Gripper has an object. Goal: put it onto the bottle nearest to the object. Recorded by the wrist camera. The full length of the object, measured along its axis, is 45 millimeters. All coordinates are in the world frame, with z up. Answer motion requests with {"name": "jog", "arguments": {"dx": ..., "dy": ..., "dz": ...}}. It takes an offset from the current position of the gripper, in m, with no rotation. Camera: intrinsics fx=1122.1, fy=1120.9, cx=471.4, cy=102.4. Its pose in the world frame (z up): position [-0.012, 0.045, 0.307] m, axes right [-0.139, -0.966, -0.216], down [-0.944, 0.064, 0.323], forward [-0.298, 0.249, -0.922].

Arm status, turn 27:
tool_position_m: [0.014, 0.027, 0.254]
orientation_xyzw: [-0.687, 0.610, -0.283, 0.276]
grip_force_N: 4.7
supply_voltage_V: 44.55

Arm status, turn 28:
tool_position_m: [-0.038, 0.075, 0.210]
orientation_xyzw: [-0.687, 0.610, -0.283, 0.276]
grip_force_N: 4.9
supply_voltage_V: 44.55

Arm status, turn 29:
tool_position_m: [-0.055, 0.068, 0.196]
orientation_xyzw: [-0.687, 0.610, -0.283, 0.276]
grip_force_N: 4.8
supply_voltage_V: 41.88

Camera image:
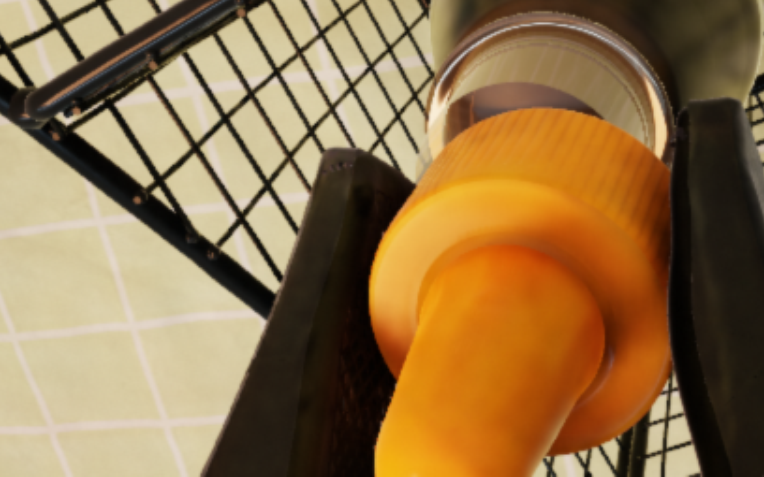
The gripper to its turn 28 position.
{"name": "jog", "arguments": {"dx": 0.017, "dy": 0.007, "dz": 0.014}}
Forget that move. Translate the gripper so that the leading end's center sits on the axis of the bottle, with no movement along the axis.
{"name": "jog", "arguments": {"dx": 0.004, "dy": 0.004, "dz": 0.000}}
